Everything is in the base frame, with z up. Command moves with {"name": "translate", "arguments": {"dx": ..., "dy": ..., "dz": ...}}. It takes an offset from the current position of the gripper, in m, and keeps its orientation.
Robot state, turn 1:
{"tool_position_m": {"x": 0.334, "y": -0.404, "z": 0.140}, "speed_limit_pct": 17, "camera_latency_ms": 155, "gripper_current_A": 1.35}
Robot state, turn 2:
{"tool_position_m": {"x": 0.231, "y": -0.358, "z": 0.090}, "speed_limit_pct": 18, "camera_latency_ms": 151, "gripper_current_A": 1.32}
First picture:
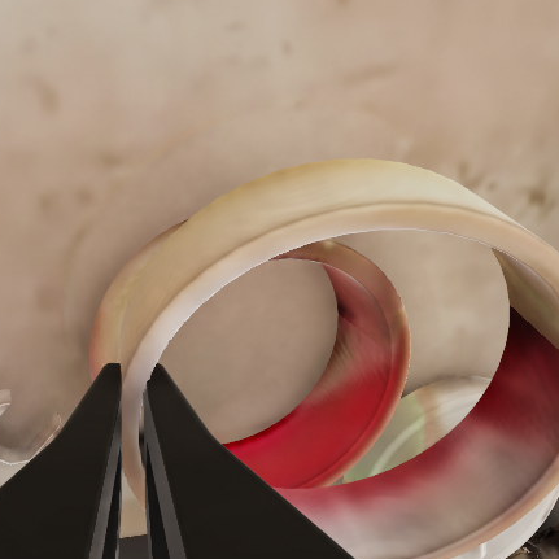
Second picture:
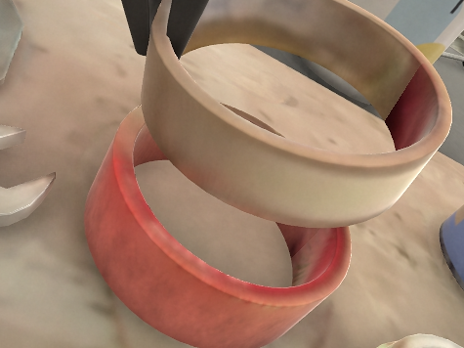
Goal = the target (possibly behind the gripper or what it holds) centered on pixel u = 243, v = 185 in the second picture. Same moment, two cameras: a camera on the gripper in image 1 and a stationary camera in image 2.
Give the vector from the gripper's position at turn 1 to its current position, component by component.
{"x": -0.103, "y": 0.046, "z": -0.050}
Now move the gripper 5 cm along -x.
{"name": "translate", "arguments": {"dx": -0.050, "dy": 0.000, "dz": 0.000}}
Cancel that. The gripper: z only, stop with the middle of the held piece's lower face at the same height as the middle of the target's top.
{"name": "translate", "arguments": {"dx": 0.000, "dy": 0.000, "dz": -0.016}}
